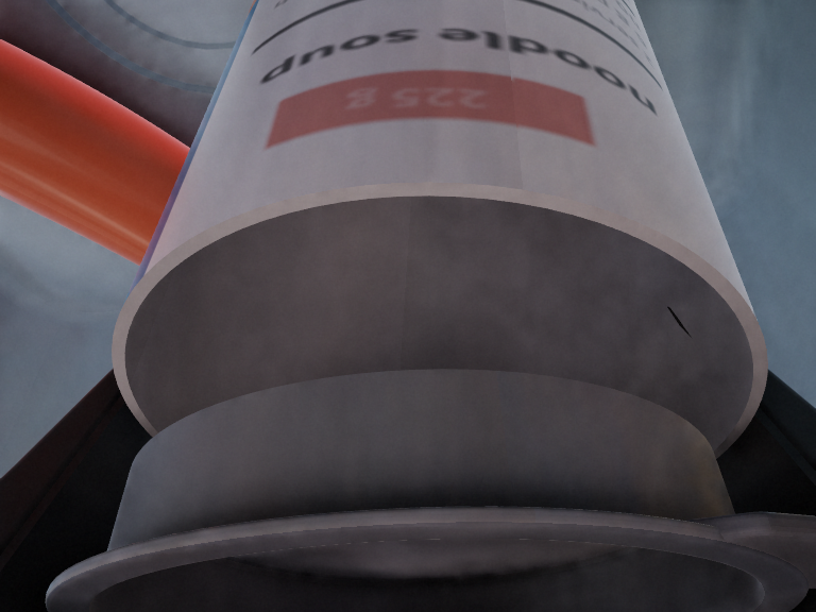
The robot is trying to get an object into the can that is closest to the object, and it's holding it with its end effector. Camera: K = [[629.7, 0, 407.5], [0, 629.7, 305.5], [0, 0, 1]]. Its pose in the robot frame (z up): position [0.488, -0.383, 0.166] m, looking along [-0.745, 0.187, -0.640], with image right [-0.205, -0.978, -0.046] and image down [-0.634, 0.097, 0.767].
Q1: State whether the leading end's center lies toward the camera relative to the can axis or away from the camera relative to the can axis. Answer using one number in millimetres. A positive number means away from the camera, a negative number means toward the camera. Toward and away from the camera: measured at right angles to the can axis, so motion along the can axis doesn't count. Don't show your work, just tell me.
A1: 9
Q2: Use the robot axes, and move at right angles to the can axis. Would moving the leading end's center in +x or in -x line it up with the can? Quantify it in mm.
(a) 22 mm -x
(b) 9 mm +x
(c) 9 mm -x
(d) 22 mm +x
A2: b
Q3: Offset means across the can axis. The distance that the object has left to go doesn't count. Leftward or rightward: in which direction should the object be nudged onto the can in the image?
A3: Rightward
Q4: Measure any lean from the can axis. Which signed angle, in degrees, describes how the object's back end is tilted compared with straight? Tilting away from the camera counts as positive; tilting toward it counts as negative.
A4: +4°
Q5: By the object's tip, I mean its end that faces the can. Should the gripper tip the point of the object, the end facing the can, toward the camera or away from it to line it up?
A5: Away from it
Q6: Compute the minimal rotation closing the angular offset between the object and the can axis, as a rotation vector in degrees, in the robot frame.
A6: [-3, 4, 0]
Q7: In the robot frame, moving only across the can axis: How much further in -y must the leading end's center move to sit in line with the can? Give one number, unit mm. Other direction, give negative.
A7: 2
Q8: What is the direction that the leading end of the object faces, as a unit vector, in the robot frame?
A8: [0.08, 0.05, -1.00]
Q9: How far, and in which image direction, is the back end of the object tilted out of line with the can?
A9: 4° to the right
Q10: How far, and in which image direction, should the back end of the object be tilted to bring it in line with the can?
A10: 4° to the left
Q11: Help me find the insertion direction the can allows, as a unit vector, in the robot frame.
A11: [0.00, 0.00, -1.00]
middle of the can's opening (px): (430, 423)
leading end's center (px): (421, 507)
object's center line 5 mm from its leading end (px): (423, 555)
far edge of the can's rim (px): (426, 531)
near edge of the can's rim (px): (439, 192)
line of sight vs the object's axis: 72°
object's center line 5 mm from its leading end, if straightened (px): (420, 554)
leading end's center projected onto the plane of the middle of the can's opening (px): (423, 462)
